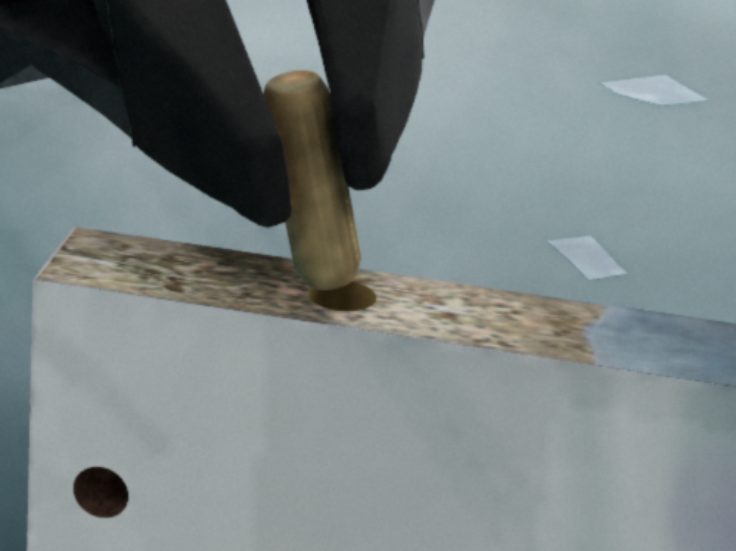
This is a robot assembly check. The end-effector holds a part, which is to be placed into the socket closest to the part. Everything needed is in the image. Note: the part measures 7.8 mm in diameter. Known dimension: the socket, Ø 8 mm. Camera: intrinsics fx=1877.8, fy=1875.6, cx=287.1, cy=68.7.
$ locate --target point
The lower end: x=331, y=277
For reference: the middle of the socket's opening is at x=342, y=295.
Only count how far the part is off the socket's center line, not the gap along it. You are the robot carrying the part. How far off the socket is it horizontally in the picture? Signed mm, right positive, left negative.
-1.4 mm

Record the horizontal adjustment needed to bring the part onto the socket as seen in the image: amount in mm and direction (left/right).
1.4 mm right

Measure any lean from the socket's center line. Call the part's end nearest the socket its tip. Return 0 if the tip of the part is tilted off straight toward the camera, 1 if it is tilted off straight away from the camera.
1

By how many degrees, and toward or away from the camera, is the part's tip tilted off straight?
2.8 degrees, away from the camera.

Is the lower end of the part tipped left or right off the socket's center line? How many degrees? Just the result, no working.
Right, 14.7°

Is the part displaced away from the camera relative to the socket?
No

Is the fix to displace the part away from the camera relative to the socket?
Yes
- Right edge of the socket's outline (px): x=376, y=299
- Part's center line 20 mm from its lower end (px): x=300, y=119
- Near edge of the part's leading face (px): x=330, y=293
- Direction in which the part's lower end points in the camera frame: [0.18, 0.91, 0.37]
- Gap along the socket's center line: 3.2 mm
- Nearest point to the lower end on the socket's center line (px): x=344, y=271
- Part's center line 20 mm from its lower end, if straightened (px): x=346, y=115
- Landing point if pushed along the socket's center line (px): x=328, y=302
